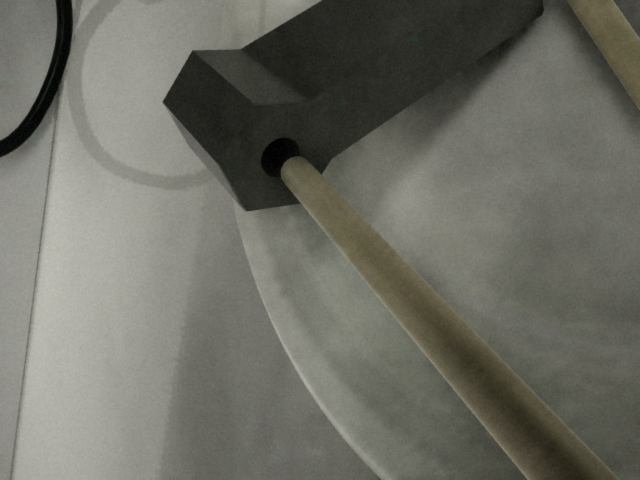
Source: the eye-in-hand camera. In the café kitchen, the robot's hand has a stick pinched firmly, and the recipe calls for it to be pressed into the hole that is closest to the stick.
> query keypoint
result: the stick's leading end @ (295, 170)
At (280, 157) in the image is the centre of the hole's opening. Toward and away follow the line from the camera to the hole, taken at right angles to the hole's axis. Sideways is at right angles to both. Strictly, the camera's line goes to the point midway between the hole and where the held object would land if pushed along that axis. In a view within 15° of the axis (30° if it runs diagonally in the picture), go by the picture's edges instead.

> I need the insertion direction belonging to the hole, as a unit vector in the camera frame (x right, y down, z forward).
[-0.48, -0.50, 0.72]

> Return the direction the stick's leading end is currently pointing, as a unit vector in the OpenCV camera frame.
[-0.33, -0.42, 0.84]

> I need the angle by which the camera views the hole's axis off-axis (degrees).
37°

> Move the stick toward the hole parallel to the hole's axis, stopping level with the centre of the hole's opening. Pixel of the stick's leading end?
(291, 167)

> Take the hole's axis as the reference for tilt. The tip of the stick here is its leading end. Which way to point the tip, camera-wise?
Toward the camera.

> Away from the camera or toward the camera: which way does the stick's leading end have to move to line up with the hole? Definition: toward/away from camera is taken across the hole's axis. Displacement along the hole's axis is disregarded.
toward
